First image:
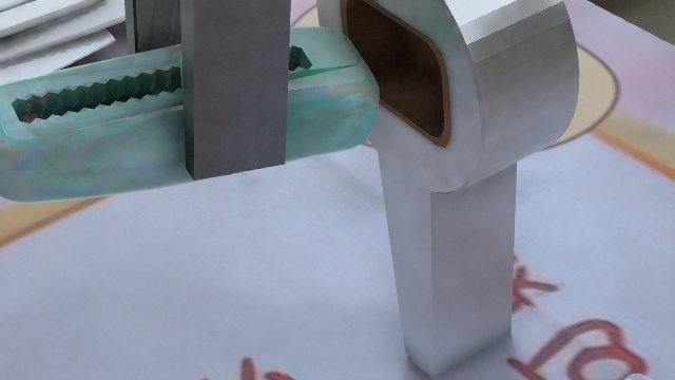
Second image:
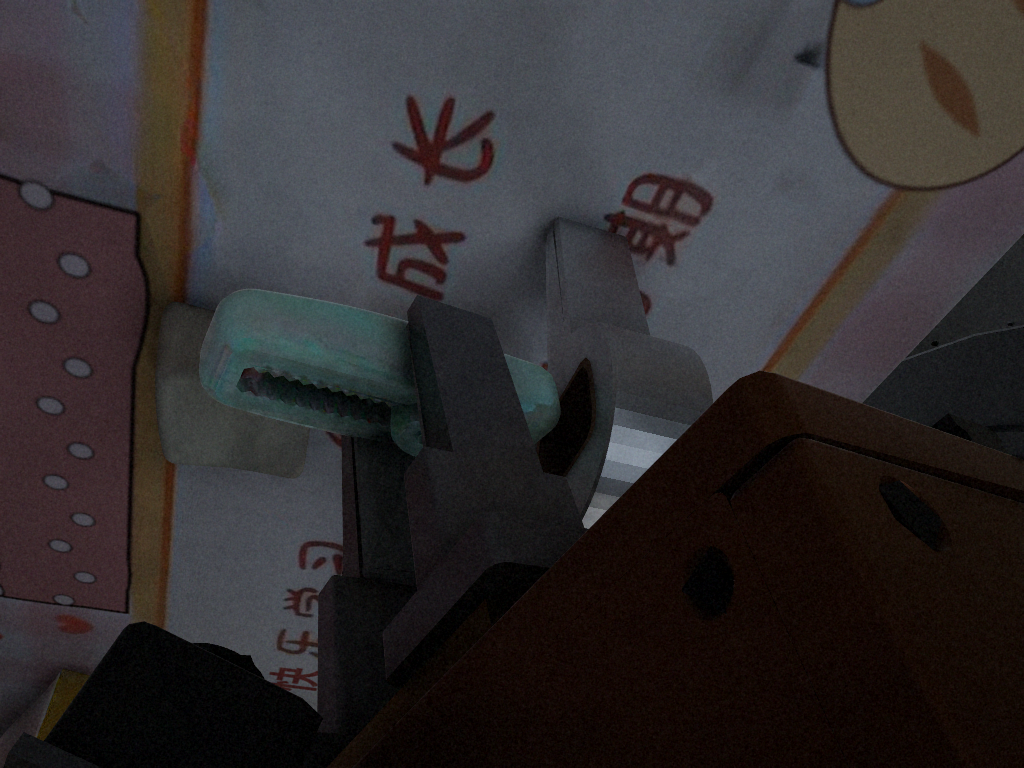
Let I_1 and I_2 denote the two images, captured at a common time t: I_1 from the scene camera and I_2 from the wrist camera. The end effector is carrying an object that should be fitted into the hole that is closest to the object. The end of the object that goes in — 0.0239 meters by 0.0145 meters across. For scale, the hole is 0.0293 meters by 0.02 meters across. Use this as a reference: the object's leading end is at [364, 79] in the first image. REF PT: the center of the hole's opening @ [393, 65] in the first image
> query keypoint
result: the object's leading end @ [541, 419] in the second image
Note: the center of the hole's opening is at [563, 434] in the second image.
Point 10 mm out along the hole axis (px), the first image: [348, 86]
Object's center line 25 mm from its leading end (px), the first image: [234, 103]
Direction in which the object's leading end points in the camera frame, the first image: [0.91, -0.19, 0.37]
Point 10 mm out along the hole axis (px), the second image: [520, 424]
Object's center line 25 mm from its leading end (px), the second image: [437, 394]
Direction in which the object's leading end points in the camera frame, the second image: [0.86, 0.22, 0.46]
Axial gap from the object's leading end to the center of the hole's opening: 5.5 mm
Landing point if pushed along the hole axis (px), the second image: [565, 425]
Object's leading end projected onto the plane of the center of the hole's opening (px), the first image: [389, 68]
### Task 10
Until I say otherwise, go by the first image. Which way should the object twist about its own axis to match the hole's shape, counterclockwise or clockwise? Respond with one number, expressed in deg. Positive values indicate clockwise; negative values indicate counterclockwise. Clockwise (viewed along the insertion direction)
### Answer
-7
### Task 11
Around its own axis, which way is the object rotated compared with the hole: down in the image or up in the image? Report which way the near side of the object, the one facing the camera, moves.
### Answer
Down
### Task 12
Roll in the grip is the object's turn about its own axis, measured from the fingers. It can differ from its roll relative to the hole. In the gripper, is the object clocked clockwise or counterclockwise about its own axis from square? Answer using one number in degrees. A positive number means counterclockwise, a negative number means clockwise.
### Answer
-11
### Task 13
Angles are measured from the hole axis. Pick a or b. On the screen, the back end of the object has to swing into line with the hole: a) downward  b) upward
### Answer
a
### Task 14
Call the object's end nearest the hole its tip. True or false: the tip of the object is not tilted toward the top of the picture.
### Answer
True
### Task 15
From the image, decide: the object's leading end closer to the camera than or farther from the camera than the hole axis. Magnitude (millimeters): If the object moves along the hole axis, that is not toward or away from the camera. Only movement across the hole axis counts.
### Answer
2.1 mm farther
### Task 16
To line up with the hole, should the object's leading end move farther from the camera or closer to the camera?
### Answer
Closer
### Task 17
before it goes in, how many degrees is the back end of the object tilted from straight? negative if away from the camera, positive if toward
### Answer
-2°
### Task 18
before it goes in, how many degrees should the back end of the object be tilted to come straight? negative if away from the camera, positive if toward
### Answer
+2°
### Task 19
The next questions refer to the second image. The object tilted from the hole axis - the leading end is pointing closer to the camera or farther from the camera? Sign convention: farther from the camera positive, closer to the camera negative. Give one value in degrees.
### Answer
13
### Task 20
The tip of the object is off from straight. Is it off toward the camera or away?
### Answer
away
